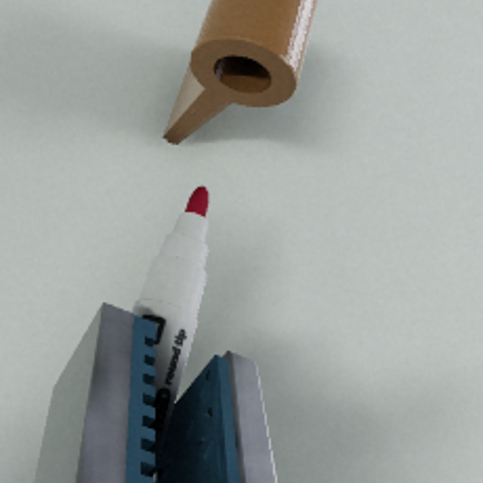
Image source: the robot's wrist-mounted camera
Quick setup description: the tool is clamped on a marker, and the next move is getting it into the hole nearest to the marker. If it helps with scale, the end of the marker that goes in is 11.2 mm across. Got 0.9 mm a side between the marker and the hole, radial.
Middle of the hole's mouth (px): [242, 75]
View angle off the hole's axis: 54°
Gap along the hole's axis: 0.0280 m
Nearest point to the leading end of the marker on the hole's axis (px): [208, 184]
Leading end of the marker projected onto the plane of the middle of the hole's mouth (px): [237, 78]

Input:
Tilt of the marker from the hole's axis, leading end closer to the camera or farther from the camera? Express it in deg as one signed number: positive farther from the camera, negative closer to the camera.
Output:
2

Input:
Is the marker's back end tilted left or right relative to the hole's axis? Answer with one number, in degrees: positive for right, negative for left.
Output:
1

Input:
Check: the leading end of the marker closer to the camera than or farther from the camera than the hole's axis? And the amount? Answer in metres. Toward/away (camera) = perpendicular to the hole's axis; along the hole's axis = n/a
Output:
Farther, 0.0016 m

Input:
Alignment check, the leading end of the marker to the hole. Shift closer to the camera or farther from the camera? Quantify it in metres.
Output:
Closer, 0.0016 m
